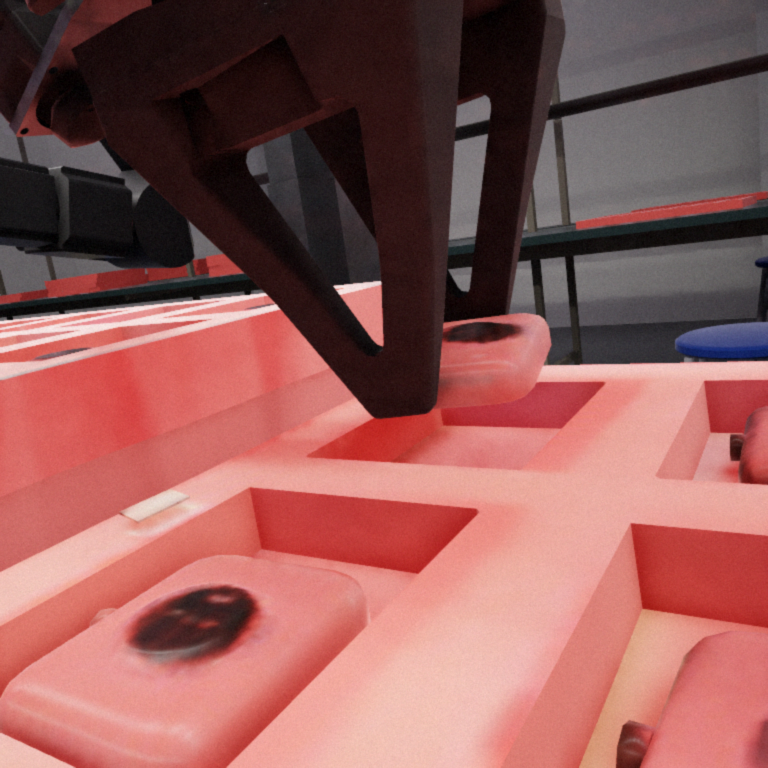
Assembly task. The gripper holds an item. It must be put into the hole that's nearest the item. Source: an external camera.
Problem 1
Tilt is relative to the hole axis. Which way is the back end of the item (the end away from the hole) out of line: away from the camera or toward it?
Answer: Toward it
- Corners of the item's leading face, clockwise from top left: (423, 356), (555, 342), (530, 403), (368, 416)
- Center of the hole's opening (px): (467, 416)
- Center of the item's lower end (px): (468, 376)

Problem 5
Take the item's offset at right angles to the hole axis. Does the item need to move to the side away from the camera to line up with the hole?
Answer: No

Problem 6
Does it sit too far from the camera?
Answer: Yes.
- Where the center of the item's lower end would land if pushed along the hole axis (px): (472, 412)
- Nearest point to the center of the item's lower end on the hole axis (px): (463, 379)
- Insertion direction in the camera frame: [0.14, 0.97, 0.21]
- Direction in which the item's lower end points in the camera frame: [0.21, 0.94, 0.29]
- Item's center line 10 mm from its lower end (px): (460, 334)

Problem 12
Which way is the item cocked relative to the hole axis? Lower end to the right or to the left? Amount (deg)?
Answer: Right, 3.4°

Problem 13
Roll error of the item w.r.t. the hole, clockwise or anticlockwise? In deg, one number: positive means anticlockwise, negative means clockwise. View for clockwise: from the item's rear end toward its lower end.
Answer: 10.3

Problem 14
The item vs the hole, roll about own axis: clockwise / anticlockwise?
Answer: Anticlockwise

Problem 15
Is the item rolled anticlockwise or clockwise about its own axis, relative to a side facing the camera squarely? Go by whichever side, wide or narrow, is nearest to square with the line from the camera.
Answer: Clockwise
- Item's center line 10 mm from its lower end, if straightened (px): (463, 333)
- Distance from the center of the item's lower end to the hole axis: 3.1 mm
